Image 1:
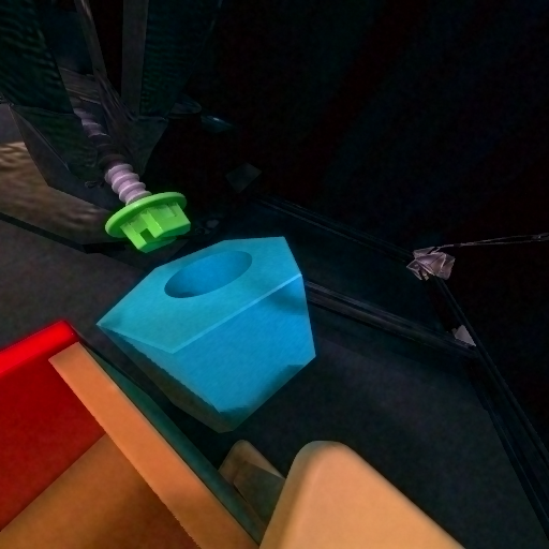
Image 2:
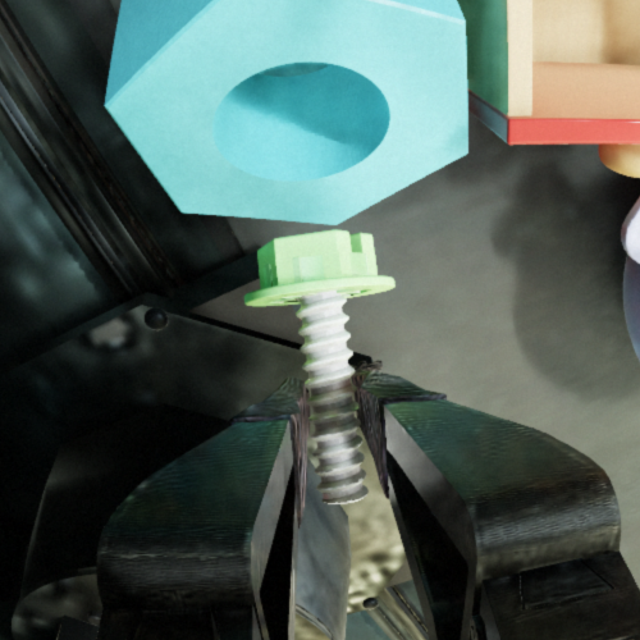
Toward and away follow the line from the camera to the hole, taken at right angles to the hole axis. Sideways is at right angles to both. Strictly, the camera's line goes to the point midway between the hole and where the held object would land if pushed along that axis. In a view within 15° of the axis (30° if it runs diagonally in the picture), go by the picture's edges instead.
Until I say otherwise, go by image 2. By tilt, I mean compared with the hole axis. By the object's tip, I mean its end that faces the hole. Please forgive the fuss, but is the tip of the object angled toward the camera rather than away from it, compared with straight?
Yes

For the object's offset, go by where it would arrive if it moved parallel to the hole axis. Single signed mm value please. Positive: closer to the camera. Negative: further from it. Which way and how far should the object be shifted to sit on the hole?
23.6
